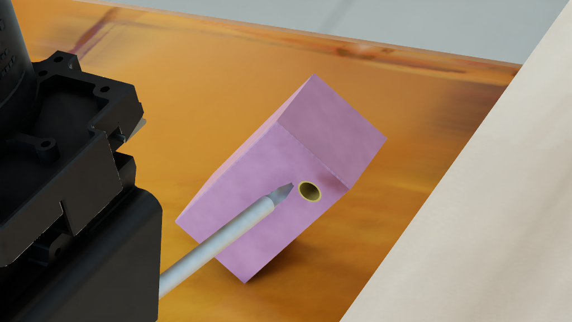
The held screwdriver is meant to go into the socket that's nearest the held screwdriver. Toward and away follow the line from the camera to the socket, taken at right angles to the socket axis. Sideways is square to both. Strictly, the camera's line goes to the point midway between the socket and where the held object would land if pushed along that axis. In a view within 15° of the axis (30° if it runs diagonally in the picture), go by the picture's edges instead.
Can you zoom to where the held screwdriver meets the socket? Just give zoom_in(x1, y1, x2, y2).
zoom_in(220, 120, 360, 260)
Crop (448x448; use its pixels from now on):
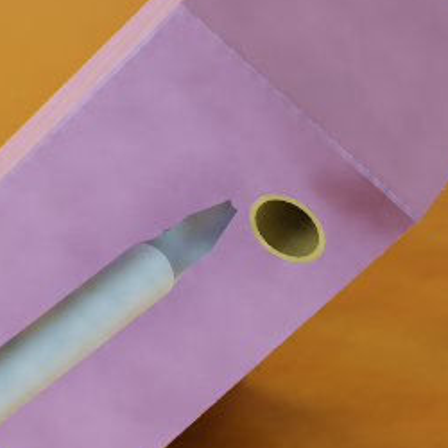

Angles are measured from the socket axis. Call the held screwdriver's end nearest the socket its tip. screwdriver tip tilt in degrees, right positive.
11.1

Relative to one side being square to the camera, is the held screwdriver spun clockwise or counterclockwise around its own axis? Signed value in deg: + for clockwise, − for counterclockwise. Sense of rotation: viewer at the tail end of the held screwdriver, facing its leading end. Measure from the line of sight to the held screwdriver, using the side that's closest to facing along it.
3.8

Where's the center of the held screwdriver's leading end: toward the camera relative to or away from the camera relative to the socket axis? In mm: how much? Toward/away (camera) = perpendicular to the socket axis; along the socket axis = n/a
6.2 mm toward

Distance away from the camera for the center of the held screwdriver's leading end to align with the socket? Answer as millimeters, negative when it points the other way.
6.2

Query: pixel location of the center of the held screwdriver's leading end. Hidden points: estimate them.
[230, 207]

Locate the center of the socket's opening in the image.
[287, 228]

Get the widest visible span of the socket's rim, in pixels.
71

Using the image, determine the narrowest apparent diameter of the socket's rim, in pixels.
48

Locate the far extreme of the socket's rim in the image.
[272, 247]

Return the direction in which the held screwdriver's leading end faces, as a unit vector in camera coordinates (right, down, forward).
[0.58, -0.44, 0.68]

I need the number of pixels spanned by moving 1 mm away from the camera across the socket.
7.0

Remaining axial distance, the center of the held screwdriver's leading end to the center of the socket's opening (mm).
8.0 mm

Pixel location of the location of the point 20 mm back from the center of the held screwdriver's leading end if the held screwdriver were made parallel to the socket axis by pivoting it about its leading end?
[135, 332]

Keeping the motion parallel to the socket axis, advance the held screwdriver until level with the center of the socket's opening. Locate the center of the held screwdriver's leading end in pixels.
[267, 158]
